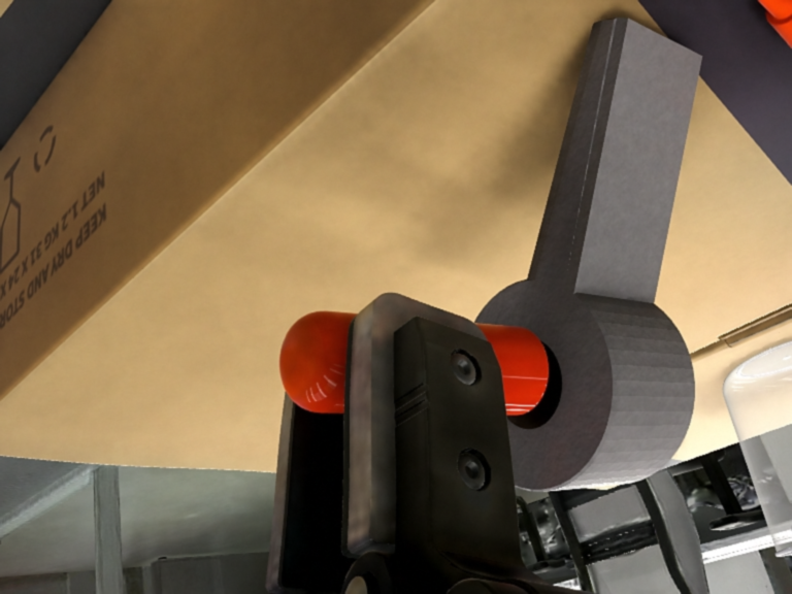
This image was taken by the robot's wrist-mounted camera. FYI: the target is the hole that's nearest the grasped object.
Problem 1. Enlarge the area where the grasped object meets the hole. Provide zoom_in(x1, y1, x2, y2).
zoom_in(150, 124, 620, 594)
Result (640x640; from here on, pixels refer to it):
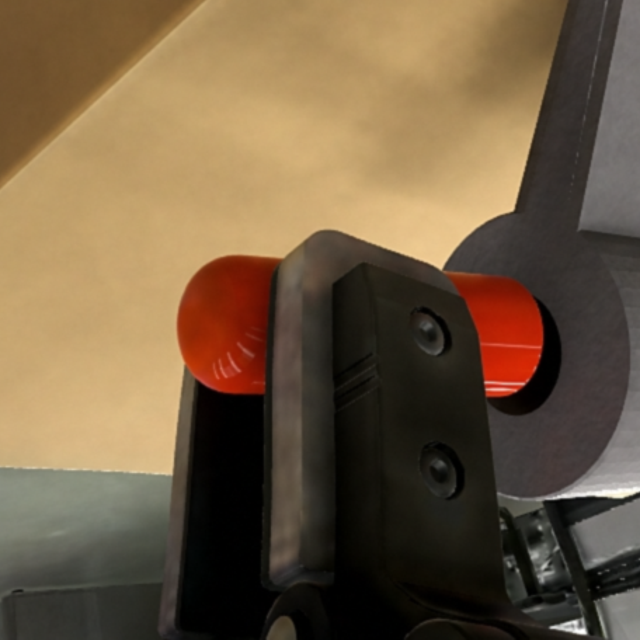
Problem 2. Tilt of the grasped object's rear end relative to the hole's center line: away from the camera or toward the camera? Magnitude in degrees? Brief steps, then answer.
Leading end at (500, 335)
30 mm back along its center line: (323, 327)
If it were straight, that would be at (325, 327)
The difference has a component of 2.1 px away from the camera
At about 4.71 px/mm, that's 2.1 / 4.71 = 0.4 mm
Its rear end leans asin(0.4 / 30) = 1° that way, so its leading end points toward the camera
Final answer: 1° away
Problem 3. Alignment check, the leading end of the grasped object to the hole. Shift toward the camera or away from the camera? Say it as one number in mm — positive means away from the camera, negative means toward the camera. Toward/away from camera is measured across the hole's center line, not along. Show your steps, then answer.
Leading end at (500, 335), hole at (513, 352)
Gap along the axis ≈ 6.4 mm
Pushed straight in, it lands at (532, 337)
Its miss has a component of 18.5 px toward the camera
Scale that way ≈ 5.11 px/mm
Offset = 18.5 / 5.11 = 3.6 mm
Final answer: 3.6
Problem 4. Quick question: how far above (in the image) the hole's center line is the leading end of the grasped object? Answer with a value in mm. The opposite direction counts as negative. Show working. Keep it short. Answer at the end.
Leading end at (500, 335), hole at (513, 352)
Gap along the axis ≈ 6.4 mm
Pushed straight in, it lands at (532, 337)
Its miss has a component of 15.8 px up in the image
Scale that way ≈ 6.95 px/mm
Offset = 15.8 / 6.95 = 2.3 mm
Final answer: 2.3
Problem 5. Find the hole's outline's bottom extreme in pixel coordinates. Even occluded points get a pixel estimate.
(512, 415)
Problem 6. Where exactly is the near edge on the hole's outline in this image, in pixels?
(561, 354)
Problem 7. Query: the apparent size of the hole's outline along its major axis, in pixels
125
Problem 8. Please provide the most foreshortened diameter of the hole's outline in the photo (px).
91
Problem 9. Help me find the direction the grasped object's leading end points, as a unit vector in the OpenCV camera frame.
[0.82, 0.09, 0.56]
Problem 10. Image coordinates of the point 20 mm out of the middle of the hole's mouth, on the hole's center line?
(408, 349)
